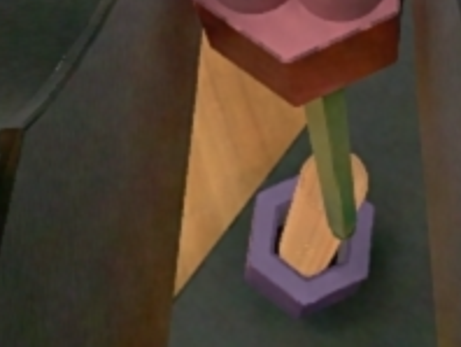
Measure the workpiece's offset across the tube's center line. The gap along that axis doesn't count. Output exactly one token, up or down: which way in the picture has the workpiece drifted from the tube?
down
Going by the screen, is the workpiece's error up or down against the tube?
The error is down on the screen.
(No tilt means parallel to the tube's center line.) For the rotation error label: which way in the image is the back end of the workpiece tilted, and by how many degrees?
Left, 7°
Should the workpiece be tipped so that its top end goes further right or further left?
right
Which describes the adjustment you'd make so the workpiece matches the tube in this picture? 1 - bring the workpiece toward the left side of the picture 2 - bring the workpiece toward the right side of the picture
1
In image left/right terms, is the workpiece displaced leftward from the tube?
No
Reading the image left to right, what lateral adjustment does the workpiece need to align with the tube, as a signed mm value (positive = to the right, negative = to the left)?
-2 mm
